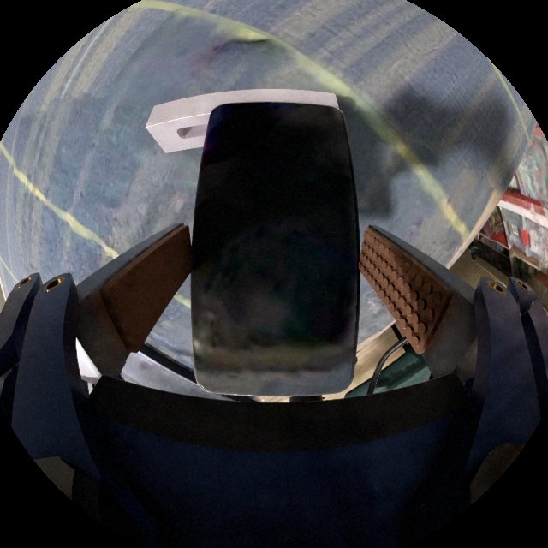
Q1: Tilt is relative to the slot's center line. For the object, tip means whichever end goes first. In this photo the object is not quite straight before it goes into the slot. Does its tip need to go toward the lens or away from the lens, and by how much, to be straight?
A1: Away from the lens, 2°

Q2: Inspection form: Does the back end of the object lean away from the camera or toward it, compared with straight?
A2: The back end leans 2° away from the camera.

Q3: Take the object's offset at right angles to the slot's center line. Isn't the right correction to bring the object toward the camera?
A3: No

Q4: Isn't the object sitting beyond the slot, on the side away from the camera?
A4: No

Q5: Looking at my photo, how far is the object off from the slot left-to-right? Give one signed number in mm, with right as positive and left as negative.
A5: +28.0 mm
